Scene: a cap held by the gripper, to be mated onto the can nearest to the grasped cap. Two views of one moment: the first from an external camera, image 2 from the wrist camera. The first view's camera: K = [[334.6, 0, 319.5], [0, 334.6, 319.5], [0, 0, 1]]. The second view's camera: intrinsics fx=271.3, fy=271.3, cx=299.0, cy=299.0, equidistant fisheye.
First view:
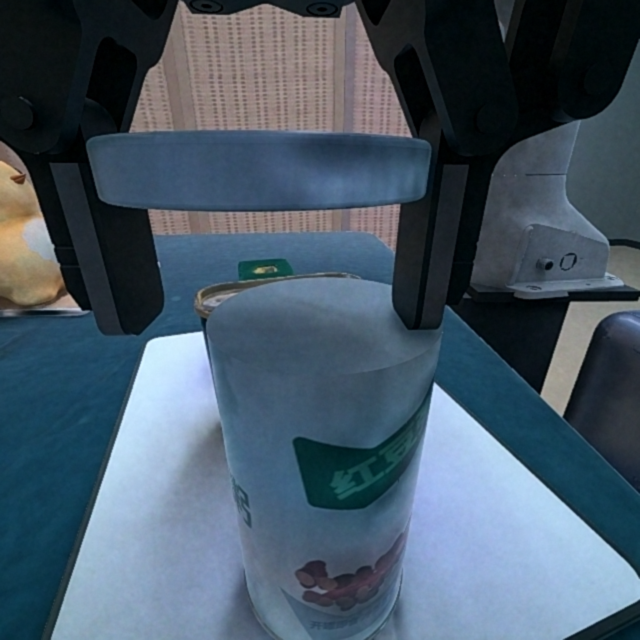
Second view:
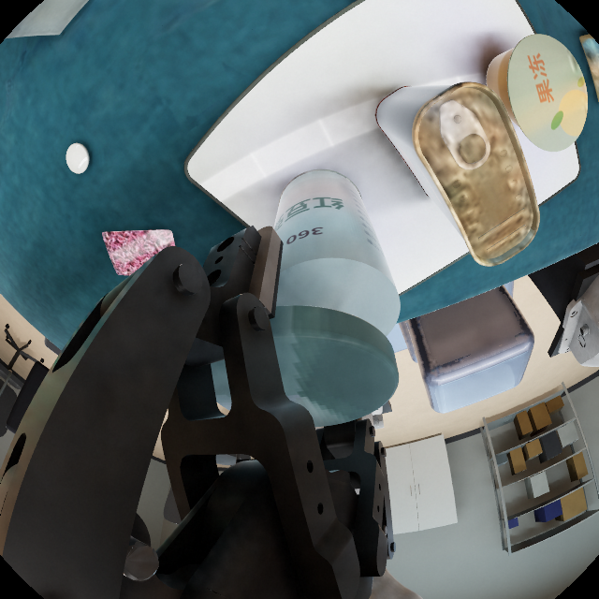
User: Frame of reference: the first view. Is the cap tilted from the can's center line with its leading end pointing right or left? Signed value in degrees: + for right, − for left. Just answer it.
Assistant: -1

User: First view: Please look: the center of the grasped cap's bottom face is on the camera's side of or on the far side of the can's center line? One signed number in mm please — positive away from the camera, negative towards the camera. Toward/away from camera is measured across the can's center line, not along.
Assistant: -7

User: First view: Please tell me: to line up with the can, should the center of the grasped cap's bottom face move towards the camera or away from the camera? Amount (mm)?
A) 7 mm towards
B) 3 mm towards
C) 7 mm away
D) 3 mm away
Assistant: C

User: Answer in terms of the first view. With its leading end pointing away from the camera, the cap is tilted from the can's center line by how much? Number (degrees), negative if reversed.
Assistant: 0

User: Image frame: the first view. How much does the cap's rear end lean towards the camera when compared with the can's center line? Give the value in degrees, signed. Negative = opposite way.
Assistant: 0

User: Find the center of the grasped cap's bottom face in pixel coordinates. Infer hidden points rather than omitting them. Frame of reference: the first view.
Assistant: (271, 193)

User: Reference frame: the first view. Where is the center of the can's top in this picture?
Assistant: (324, 311)

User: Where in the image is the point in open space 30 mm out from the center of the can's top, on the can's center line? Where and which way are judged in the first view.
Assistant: (323, 200)

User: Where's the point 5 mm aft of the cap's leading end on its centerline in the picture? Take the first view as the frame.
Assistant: (270, 169)

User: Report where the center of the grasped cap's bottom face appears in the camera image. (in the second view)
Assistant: (299, 370)

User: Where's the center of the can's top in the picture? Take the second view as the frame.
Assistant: (329, 318)

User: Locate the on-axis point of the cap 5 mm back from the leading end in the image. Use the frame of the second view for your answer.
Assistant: (298, 383)

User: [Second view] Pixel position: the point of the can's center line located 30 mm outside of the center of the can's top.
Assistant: (332, 376)

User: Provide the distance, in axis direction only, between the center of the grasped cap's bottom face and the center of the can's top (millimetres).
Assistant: 32

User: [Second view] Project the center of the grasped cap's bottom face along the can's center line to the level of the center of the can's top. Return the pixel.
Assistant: (301, 306)

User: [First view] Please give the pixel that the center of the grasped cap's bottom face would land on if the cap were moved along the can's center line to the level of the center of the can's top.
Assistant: (280, 323)

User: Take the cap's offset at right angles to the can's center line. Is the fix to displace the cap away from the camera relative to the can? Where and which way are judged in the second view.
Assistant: Yes

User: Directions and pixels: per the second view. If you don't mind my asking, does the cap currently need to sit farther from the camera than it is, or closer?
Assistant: farther
